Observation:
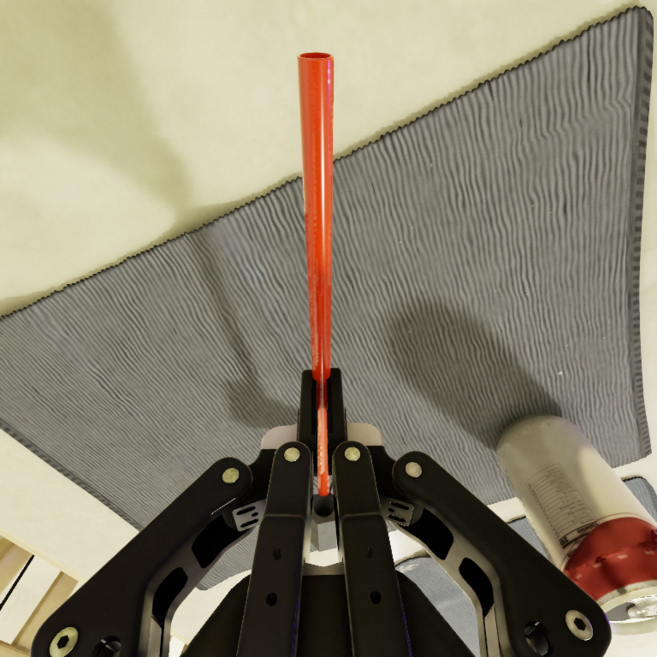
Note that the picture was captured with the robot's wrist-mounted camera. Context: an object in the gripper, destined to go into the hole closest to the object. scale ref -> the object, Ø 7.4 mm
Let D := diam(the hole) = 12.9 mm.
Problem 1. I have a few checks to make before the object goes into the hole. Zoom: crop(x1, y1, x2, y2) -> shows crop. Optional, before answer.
crop(280, 440, 380, 540)
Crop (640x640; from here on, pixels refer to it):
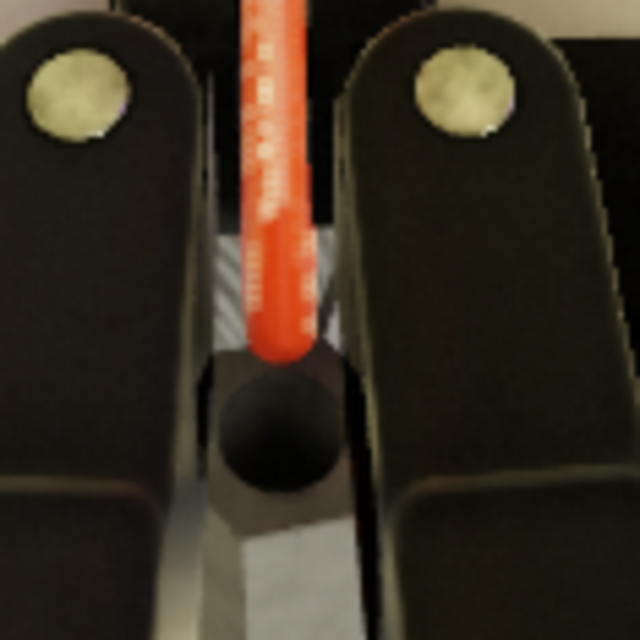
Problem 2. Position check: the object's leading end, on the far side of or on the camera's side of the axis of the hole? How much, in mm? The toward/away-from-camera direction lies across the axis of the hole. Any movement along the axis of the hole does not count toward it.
9 mm to the far side
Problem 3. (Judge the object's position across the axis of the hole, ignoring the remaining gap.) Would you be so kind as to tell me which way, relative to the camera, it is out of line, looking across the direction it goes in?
Away from the camera
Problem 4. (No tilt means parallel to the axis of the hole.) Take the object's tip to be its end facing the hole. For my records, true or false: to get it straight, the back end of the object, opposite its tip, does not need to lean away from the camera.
False
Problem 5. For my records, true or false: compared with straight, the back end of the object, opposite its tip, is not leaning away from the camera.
True
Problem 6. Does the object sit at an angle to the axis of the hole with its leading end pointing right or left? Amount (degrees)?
0°
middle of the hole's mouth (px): (282,431)
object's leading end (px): (280,326)
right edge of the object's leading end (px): (316,324)
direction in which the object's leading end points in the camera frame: [0.00, 0.70, 0.72]
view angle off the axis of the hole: 33°
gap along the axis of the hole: 3 mm
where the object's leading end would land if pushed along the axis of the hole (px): (281,346)
